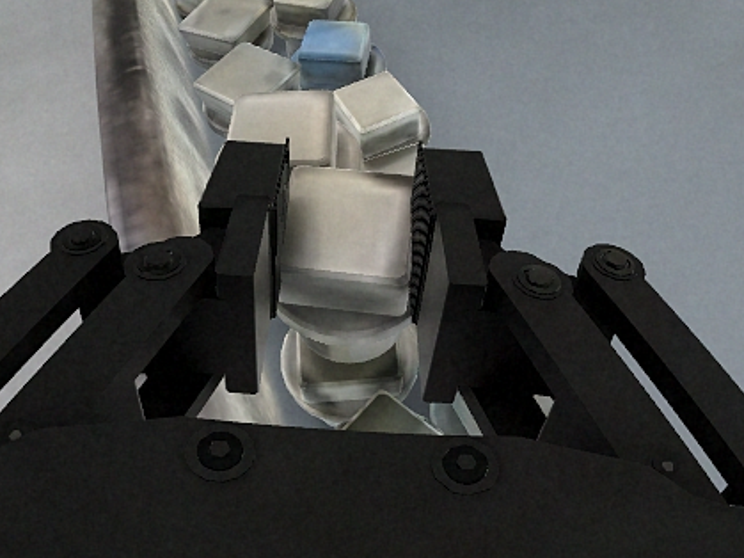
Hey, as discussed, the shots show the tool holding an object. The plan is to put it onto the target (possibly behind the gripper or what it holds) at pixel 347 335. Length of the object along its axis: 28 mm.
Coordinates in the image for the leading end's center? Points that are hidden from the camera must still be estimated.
(350, 314)

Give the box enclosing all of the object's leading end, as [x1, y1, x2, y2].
[295, 268, 405, 365]

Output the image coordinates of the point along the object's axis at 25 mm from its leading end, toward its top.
(347, 232)

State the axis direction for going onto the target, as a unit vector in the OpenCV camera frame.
[0.10, 0.57, 0.82]

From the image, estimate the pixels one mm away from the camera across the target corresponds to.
5.0

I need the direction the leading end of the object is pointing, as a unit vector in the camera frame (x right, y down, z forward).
[0.07, 0.57, 0.82]

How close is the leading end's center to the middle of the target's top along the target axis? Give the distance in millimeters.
4 mm

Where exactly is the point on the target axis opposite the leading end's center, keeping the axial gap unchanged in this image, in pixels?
(346, 326)

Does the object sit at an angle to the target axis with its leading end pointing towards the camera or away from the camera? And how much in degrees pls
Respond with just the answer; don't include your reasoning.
0°

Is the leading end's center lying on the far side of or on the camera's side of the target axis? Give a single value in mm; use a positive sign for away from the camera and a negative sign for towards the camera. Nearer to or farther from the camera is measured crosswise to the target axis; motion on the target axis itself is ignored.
2

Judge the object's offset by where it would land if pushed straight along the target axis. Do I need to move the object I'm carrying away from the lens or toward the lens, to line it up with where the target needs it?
I need to move it toward the lens.

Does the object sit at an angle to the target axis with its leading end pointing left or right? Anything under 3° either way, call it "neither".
neither

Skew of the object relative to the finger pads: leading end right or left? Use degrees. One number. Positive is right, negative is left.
3
